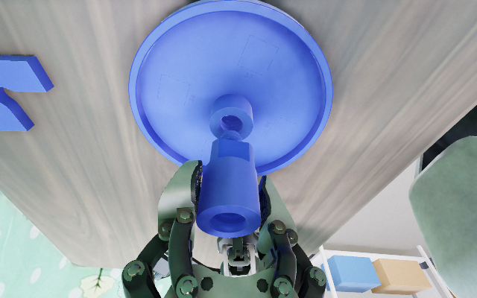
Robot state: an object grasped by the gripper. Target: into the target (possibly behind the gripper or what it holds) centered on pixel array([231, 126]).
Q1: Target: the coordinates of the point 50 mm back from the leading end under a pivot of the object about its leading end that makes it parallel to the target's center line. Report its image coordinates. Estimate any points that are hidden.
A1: (229, 176)
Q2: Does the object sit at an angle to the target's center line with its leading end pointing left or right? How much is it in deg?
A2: 0°
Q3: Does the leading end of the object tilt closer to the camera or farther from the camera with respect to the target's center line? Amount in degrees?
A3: Farther, 1°
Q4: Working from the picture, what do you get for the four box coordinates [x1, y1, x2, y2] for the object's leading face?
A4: [222, 129, 240, 143]
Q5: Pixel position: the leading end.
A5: (231, 136)
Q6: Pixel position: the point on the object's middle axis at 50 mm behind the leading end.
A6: (230, 175)
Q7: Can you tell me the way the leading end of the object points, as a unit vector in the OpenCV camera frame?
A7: [-0.01, -0.68, 0.74]
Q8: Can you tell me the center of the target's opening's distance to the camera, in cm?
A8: 20.8 cm
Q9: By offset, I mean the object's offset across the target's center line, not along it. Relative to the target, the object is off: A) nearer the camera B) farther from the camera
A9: B
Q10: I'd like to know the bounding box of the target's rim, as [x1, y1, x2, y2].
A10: [217, 115, 244, 136]
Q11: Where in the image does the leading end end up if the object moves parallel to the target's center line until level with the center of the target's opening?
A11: (231, 130)
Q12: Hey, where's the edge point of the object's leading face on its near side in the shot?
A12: (231, 129)
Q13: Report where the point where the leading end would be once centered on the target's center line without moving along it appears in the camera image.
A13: (230, 132)
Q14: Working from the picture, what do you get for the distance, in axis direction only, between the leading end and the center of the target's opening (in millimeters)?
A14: 8.8 mm
